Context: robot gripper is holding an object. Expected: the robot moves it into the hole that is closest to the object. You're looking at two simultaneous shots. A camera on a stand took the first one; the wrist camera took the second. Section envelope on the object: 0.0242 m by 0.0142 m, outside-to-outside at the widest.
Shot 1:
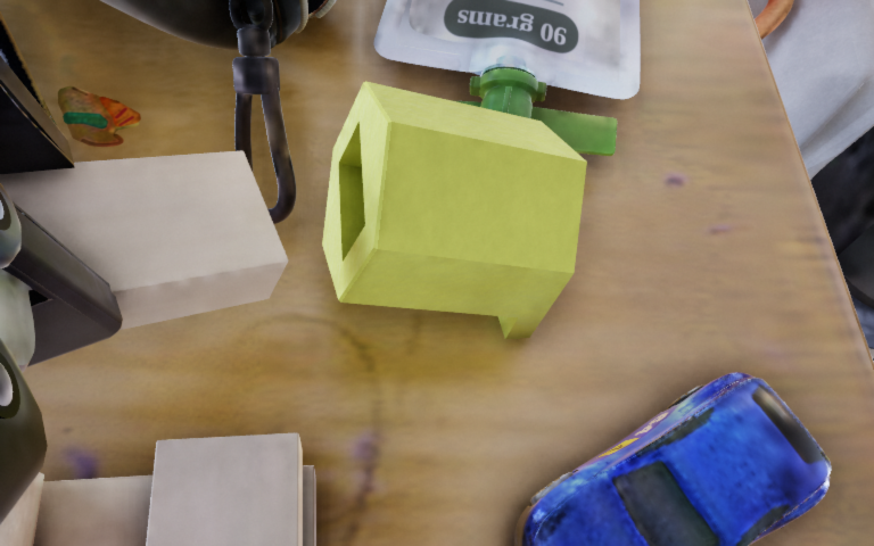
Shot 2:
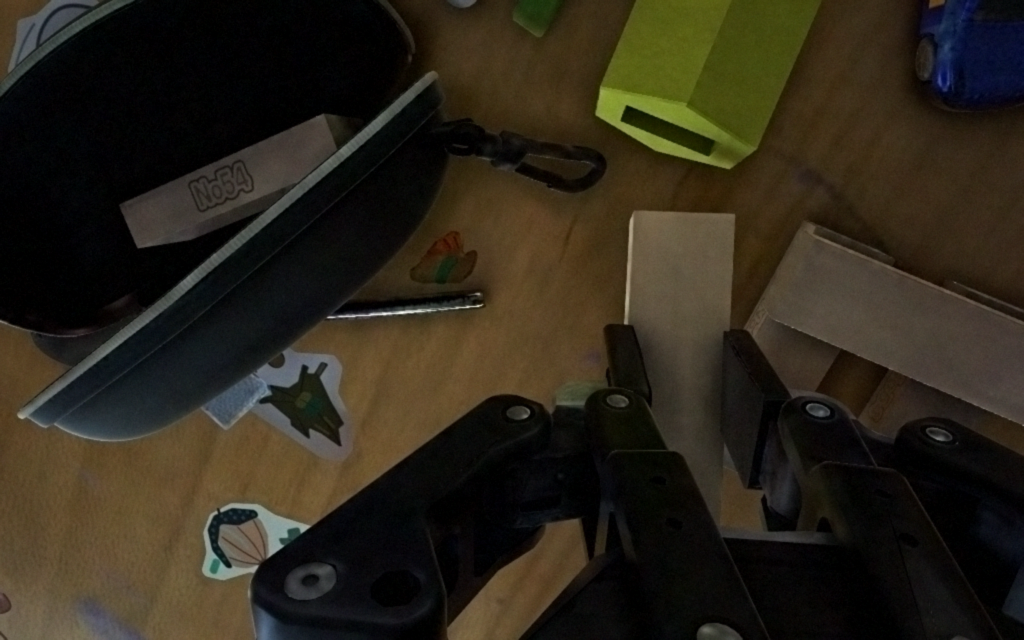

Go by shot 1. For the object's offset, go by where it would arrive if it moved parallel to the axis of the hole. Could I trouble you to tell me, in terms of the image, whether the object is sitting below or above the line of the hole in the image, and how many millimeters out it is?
Below, 9 mm

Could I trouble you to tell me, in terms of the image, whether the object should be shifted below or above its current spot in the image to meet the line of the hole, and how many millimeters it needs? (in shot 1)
Above, 9 mm

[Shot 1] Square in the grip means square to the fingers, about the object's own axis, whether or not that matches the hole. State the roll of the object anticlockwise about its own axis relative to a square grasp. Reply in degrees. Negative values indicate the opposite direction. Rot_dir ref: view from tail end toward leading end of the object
+4

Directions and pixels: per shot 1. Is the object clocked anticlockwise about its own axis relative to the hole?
yes

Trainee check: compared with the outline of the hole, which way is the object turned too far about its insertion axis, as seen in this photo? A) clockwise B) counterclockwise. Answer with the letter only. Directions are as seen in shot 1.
B

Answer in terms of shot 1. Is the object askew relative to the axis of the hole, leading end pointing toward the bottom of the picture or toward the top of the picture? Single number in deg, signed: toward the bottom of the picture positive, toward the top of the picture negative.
-14

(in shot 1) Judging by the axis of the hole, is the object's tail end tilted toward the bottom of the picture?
yes

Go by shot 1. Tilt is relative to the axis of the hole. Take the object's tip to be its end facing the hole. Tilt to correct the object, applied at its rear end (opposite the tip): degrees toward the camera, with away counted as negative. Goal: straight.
-14°

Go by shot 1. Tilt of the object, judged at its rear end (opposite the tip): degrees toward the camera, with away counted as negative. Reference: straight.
14°

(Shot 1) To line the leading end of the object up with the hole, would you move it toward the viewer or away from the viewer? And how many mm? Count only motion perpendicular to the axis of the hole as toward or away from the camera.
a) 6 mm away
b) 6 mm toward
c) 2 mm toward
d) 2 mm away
a

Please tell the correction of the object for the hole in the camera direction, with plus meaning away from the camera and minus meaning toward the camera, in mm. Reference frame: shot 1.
+6 mm

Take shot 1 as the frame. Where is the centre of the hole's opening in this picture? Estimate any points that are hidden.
(350, 191)

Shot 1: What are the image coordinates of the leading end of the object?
(256, 225)

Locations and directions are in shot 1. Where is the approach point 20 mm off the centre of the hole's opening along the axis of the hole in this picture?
(250, 175)

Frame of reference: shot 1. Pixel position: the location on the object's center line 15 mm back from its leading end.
(173, 237)

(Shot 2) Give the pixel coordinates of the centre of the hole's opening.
(668, 131)

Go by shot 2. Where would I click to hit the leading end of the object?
(680, 217)

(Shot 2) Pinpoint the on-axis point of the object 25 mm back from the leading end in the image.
(674, 315)

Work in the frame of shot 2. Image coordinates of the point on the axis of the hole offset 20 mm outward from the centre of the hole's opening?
(637, 205)

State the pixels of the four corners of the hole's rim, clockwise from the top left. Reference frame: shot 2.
(625, 104), (722, 143), (708, 156), (620, 121)

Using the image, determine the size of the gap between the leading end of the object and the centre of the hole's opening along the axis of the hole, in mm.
19

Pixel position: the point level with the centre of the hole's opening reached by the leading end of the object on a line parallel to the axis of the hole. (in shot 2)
(709, 148)

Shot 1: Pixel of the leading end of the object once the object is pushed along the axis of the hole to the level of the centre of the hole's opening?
(353, 237)
